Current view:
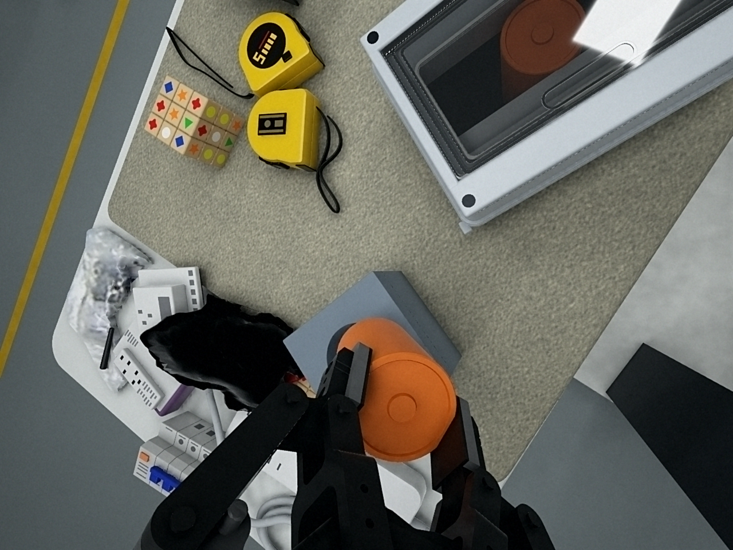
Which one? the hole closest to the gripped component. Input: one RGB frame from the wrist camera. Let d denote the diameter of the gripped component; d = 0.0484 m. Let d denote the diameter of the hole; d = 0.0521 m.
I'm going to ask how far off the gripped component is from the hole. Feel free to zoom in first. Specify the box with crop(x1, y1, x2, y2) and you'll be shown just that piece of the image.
crop(160, 200, 510, 550)
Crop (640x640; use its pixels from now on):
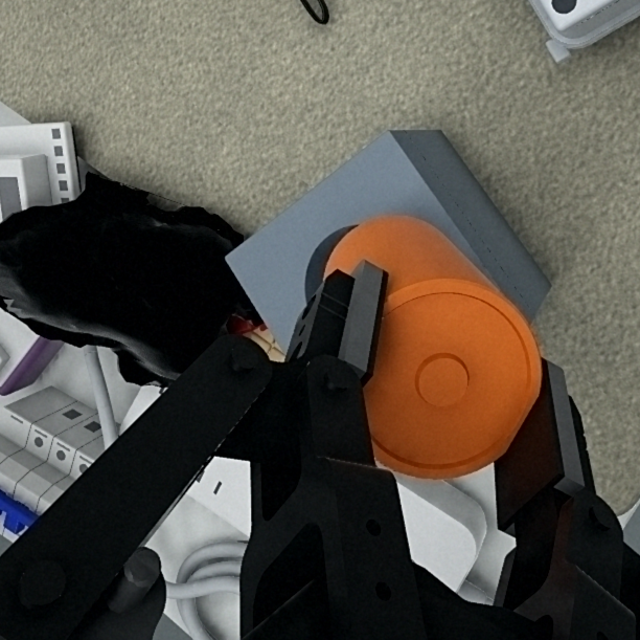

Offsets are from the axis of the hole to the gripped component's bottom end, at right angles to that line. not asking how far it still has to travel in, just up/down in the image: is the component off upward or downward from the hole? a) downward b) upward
b

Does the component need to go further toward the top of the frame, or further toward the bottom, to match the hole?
Further toward the bottom

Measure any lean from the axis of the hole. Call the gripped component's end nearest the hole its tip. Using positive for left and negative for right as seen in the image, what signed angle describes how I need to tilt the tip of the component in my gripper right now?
-26.3°

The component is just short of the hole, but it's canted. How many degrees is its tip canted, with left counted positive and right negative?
+26.3°

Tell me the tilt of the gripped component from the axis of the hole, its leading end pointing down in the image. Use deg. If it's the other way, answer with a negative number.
-3.7

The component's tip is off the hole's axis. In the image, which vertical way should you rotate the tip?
Down
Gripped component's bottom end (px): (393, 284)
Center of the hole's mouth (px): (365, 291)
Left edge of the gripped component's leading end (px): (322, 289)
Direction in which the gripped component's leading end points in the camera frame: [-0.12, -0.08, 0.99]
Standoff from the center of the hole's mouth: 32.6 mm
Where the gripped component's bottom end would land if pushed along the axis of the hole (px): (420, 267)
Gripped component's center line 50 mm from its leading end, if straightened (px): (337, 321)
